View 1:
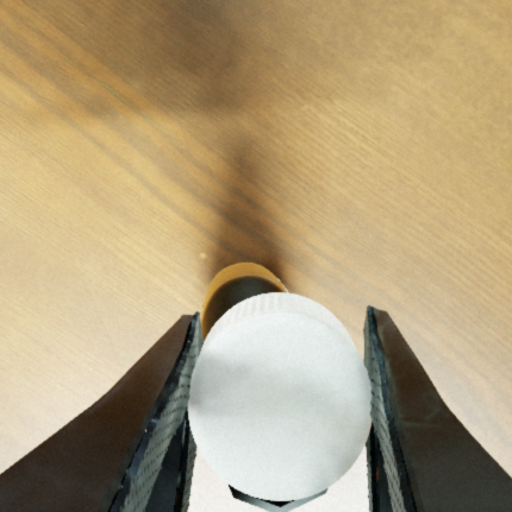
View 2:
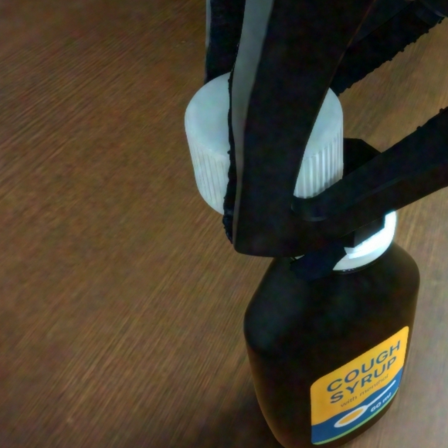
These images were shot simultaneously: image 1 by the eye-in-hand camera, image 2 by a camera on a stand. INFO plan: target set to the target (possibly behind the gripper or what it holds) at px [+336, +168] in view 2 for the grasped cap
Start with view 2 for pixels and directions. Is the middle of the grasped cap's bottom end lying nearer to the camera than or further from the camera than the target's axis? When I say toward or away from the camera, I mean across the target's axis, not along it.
nearer
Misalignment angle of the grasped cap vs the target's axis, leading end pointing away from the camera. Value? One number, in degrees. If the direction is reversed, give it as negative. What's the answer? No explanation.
+5.2
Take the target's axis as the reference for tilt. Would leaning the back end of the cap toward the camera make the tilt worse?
Yes
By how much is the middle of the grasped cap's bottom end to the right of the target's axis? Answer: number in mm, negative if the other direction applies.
-14
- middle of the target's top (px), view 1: (280, 447)
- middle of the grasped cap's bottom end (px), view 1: (278, 374)
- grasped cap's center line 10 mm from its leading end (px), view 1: (279, 392)
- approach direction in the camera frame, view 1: [-0.08, 0.07, 0.99]
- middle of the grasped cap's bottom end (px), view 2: (270, 169)
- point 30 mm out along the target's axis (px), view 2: (337, 44)
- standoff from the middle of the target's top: 4 mm
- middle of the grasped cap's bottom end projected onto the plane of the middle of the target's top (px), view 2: (272, 182)
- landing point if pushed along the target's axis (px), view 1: (276, 368)
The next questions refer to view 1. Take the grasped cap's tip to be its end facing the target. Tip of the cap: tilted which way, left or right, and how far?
4.7° to the right
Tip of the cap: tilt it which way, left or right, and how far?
4.7° to the left
